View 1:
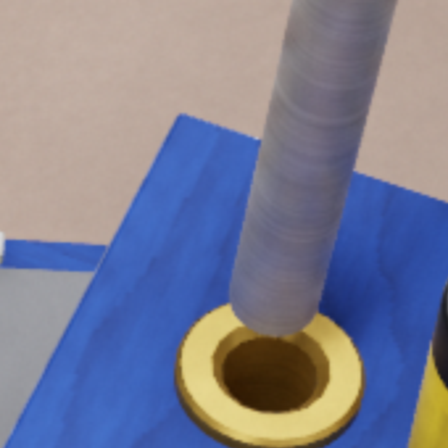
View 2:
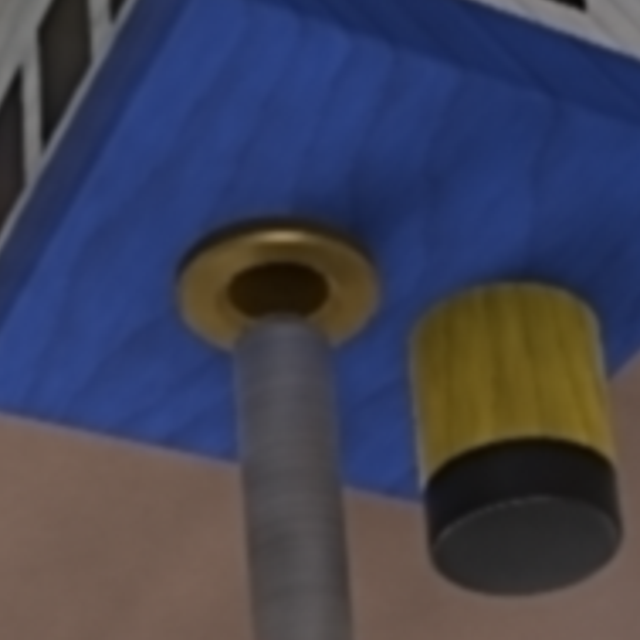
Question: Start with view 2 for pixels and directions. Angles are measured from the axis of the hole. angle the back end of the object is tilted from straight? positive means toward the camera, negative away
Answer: -8°

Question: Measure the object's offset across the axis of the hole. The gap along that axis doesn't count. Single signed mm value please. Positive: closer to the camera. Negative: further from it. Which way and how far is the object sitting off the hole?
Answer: 3.1

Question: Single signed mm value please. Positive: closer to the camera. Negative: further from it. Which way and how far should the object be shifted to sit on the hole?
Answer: -3.1
